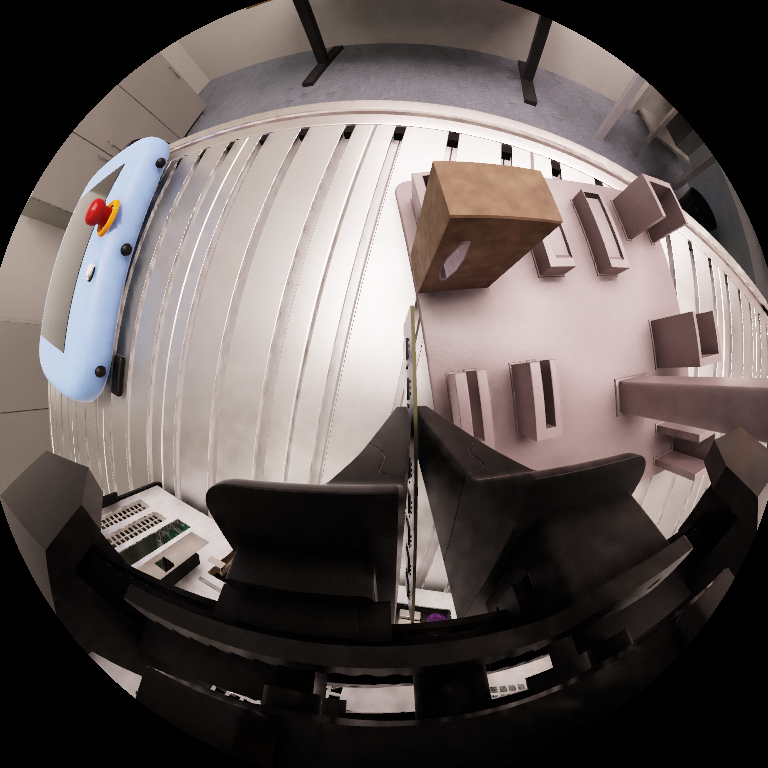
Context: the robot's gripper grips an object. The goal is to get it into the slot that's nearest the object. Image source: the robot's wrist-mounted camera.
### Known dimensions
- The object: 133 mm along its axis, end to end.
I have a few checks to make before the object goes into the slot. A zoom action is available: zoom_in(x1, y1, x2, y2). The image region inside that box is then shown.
zoom_in(200, 150, 650, 600)
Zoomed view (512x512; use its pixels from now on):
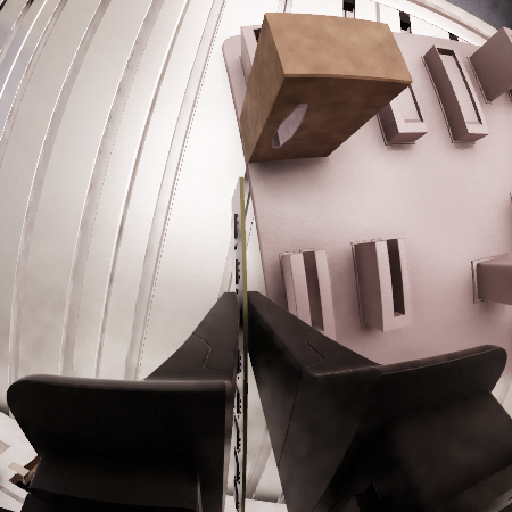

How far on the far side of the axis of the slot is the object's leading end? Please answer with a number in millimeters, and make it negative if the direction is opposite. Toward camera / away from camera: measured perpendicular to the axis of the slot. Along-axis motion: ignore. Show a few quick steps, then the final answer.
Leading end at [236, 189], slot at [287, 129]
Gap along the axis ≈ 18.0 mm
Pushed straight in, it lands at [228, 142]
Its miss has a component of 3.0 px farther from the camera
Scale that way ≈ 1.01 px/mm
Offset = 3.0 / 1.01 = 3.0 mm
So: 3.0

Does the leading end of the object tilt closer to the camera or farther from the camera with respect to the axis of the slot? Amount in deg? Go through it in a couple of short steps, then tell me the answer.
Leading end at [236, 189]
50 mm back along its center line: [240, 333]
If it were straight, that would be at [256, 330]
The difference has a component of 2.7 px closer to the camera
At about 0.76 px/mm, that's 2.7 / 0.76 = 3.6 mm
Its tail end leans asin(3.6 / 50) = 4° that way, so its leading end points farther from the camera
So: 4° farther

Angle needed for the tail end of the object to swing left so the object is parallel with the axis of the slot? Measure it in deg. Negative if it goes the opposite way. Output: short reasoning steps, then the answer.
Leading end at [236, 189]
50 mm back along its center line: [240, 333]
If it were straight, that would be at [256, 330]
The difference has a component of 15.8 px left
At about 2.85 px/mm, that's 15.8 / 2.85 = 5.5 mm
Its tail end leans asin(5.5 / 50) = 6° that way, so its leading end points right
So: -6

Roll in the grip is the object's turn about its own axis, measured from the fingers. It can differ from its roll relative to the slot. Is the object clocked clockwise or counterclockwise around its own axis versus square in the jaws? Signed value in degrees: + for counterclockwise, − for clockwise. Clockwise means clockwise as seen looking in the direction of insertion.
-1

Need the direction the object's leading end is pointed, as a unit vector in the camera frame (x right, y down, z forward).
[-0.02, -1.00, 0.03]

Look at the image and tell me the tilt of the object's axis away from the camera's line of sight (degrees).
74
